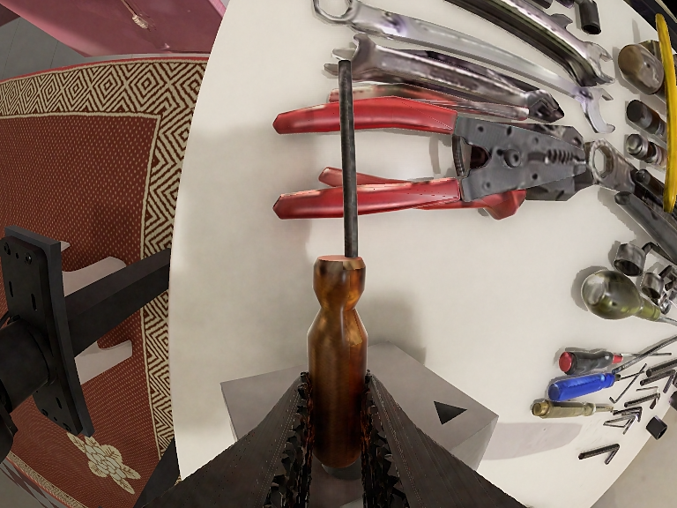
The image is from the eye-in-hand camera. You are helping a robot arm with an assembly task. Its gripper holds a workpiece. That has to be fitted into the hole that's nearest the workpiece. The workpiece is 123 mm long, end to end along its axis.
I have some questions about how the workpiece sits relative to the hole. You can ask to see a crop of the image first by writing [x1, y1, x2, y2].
[200, 228, 480, 508]
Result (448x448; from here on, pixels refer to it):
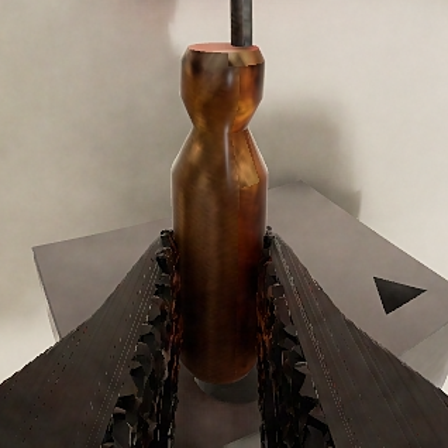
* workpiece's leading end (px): [218, 361]
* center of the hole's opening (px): [236, 370]
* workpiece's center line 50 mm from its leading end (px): [220, 144]
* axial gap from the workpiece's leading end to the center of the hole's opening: 3.7 mm
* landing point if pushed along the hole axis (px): [218, 371]
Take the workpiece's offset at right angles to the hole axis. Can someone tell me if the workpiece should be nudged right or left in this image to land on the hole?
It should be nudged right.
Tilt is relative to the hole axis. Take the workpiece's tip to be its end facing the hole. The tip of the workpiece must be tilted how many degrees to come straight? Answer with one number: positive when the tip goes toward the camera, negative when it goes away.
-6°
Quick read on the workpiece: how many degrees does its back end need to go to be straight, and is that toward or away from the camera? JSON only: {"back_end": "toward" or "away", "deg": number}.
{"back_end": "toward", "deg": 6}
